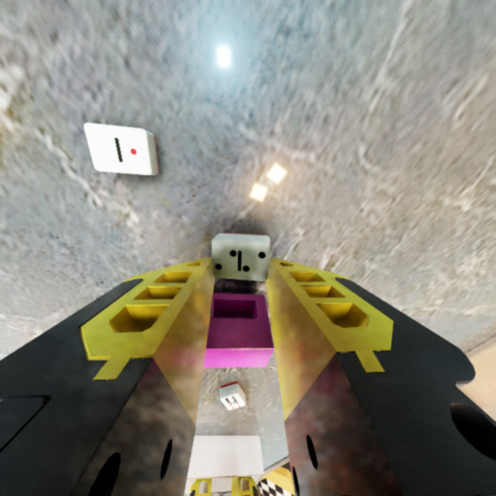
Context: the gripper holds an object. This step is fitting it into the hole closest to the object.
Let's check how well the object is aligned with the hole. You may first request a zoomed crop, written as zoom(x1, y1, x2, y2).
zoom(150, 200, 280, 330)
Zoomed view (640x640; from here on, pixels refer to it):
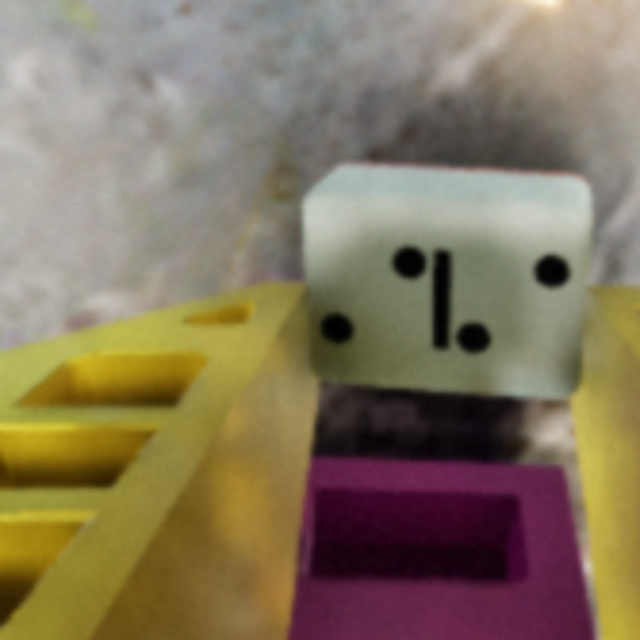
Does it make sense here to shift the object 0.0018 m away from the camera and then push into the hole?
Not yet. Swing the object's back end 8° right and 17° towards the camera, pivoting on its leading end. Turn it 12° counterclockwise, as seen from its back end. Then make that move, and slide it straight in.
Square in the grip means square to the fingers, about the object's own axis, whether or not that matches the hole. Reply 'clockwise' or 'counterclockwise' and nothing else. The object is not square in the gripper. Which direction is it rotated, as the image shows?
clockwise
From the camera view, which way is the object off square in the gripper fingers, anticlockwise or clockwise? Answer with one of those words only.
clockwise
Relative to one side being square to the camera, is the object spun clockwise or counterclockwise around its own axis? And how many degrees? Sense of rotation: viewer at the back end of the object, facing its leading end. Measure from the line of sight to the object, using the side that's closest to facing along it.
8° clockwise
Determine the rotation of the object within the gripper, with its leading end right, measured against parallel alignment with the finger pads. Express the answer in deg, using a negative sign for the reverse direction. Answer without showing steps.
0
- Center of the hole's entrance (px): (418,533)
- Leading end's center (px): (449,367)
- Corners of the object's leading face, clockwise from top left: (340,333), (578,350), (577,406), (307,386)
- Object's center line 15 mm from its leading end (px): (451,241)
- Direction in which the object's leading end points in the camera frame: [-0.03, 0.95, 0.32]
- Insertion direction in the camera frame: [-0.14, 0.80, 0.58]
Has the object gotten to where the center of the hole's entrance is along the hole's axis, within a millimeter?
No
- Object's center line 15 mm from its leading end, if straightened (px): (467,263)
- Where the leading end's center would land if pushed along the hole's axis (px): (419,545)
